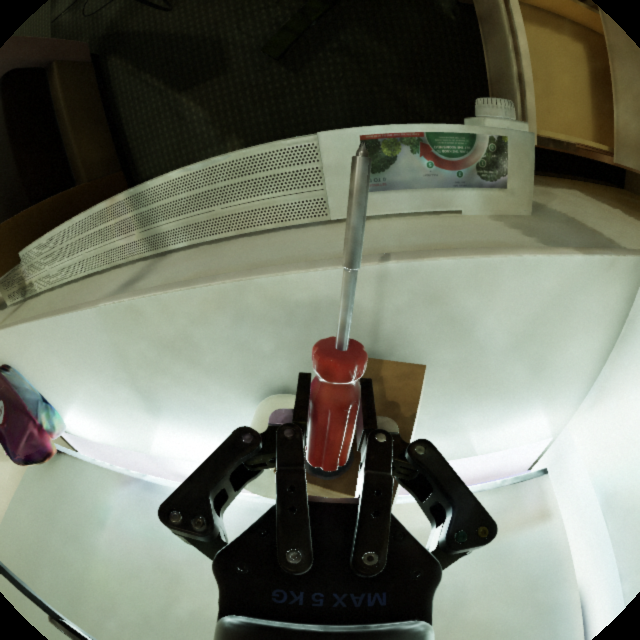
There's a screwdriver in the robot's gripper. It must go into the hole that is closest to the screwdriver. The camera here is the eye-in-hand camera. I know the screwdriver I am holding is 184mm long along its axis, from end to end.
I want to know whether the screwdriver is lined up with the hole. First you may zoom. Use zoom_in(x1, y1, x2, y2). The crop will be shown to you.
zoom_in(170, 300, 390, 520)
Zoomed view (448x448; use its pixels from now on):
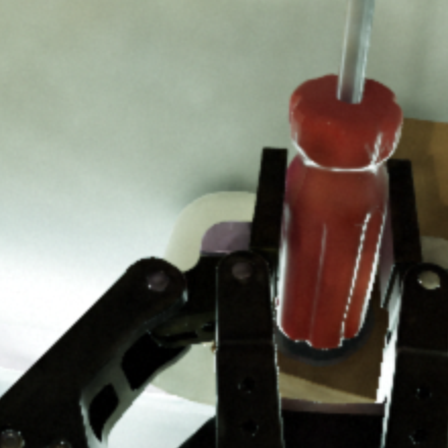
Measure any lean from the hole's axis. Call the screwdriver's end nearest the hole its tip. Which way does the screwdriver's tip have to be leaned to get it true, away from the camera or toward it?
Away
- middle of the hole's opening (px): [321, 318]
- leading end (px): [319, 318]
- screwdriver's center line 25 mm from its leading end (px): [326, 269]
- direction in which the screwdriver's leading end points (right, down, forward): [-0.07, 0.90, 0.43]
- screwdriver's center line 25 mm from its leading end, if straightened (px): [306, 280]
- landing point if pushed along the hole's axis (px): [320, 323]
